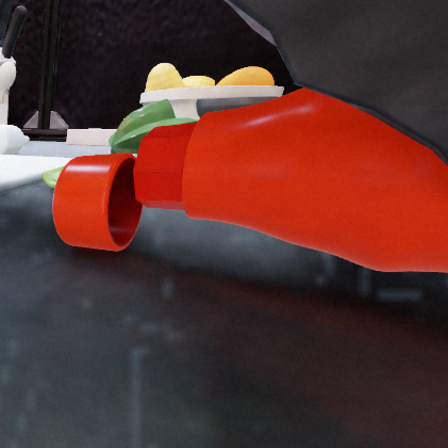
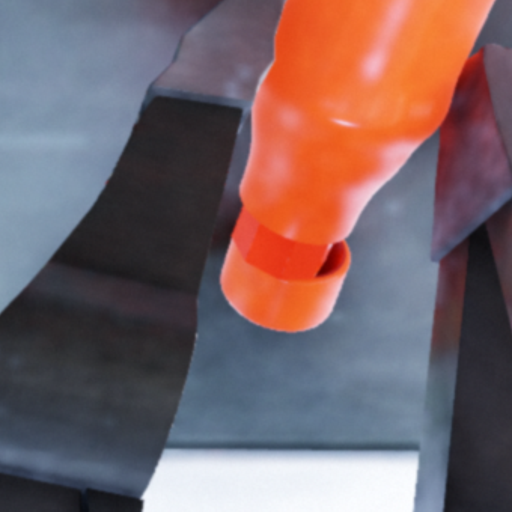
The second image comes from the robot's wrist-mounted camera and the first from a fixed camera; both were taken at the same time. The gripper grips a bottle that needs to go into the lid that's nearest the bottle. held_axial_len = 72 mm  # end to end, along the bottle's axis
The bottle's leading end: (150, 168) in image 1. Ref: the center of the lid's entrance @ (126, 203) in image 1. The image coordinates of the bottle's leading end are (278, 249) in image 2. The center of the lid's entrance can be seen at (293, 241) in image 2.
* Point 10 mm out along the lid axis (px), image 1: (180, 204)
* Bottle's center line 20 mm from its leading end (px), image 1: (279, 166)
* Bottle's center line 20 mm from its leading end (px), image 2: (320, 150)
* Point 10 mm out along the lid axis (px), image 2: (310, 195)
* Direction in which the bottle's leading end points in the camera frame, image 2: [-0.31, 0.77, 0.55]
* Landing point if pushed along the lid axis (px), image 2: (273, 262)
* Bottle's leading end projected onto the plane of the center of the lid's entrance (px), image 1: (135, 168)
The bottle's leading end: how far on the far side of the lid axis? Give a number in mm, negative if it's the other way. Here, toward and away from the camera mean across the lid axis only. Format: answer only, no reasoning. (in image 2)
-7.4
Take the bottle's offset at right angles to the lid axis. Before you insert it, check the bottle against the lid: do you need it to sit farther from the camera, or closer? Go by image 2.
Farther
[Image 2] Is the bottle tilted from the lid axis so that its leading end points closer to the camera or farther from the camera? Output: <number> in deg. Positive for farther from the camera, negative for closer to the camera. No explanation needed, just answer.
-2
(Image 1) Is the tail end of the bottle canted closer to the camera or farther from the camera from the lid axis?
Closer
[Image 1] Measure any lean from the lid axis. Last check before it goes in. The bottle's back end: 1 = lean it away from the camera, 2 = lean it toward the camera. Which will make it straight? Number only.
1
